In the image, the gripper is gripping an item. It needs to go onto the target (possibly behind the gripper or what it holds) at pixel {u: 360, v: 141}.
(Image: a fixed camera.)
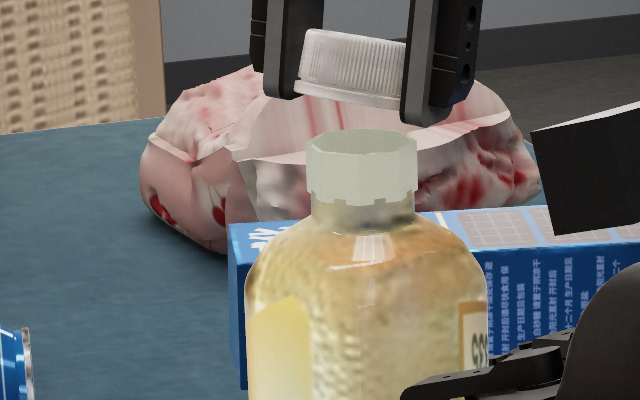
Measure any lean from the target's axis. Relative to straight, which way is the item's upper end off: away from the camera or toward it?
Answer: Its upper end is off away from the camera.
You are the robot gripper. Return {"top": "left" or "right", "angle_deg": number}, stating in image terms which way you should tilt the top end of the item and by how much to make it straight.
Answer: {"top": "left", "angle_deg": 12}
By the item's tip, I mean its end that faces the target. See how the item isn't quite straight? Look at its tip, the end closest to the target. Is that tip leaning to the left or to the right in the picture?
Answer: Left
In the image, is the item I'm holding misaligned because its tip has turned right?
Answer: No
